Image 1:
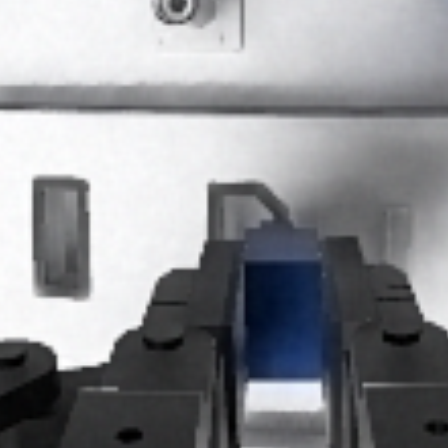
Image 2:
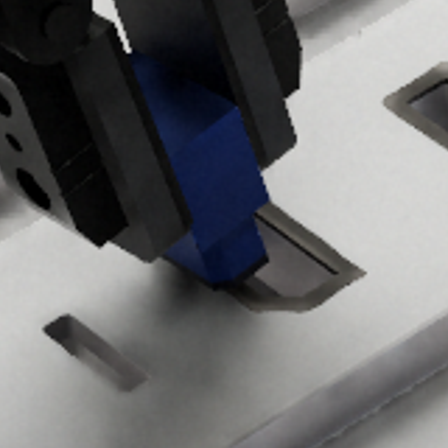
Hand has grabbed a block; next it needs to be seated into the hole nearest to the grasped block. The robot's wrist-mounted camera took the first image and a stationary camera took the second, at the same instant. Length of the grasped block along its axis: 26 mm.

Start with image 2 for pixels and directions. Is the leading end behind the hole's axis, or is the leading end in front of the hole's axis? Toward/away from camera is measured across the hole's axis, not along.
In front
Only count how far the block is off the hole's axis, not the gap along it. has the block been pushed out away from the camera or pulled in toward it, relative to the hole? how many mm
pulled in toward the camera, 2.3 mm
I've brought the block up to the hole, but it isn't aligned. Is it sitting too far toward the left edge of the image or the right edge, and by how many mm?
The left edge, 6.9 mm
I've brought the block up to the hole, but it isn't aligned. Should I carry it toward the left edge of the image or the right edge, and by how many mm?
The right edge, 6.9 mm
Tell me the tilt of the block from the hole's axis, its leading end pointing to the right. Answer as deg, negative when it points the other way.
+13.2
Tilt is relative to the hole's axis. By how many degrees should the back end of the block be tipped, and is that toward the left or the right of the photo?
13.2°, toward the right.
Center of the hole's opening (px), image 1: x=247, y=246
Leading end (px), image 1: x=281, y=263
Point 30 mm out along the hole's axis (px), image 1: x=208, y=281
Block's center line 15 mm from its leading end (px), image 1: x=282, y=295
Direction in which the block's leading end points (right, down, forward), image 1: [0.00, -0.09, 1.00]
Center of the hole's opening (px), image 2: x=262, y=255
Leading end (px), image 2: x=207, y=254
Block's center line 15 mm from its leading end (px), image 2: x=175, y=168
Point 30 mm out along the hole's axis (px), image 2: x=252, y=77
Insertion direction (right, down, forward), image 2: [0.02, 0.76, 0.65]
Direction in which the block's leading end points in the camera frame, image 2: [0.25, 0.74, 0.63]
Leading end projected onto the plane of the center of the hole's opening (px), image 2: x=208, y=270
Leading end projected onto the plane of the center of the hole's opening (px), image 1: x=284, y=260
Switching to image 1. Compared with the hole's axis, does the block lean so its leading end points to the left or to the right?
Left
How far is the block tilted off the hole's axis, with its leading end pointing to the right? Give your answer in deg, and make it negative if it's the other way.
-9.6
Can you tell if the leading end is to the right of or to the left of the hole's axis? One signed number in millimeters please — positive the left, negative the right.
-6.9
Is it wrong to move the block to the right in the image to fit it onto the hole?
Yes
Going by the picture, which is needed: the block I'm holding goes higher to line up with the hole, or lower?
higher
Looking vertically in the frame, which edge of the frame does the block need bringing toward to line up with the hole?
The top edge
